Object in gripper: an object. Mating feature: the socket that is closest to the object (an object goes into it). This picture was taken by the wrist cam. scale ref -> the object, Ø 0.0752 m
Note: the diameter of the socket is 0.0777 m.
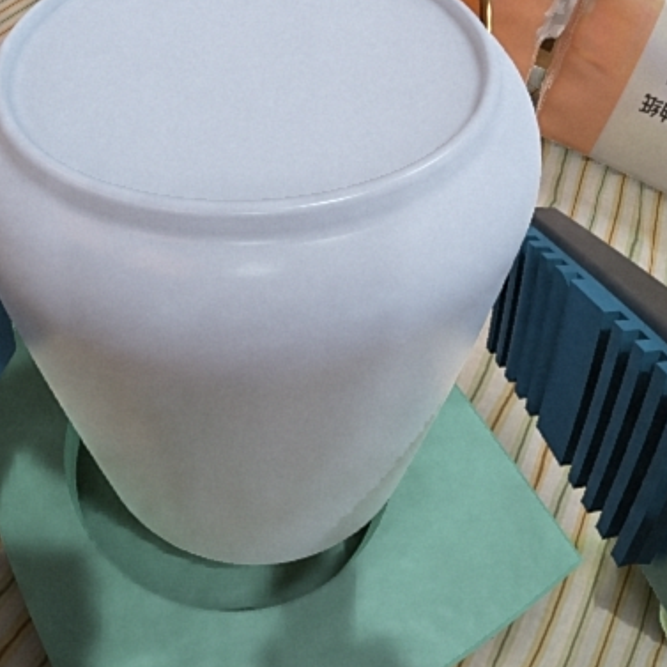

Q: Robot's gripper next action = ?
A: Swing the object's top 5° right, pivoting on its bottom. Shift the object 4.4 mm left and 9.1 mm to the near side. Then slide it straight in.
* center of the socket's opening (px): (230, 445)
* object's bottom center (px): (255, 407)
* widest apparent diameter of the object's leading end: 318 px
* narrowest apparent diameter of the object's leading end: 284 px
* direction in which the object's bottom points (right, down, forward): [0.03, 0.65, 0.76]
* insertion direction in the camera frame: [-0.05, 0.64, 0.77]
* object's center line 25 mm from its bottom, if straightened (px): (263, 356)
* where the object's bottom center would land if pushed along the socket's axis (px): (253, 413)
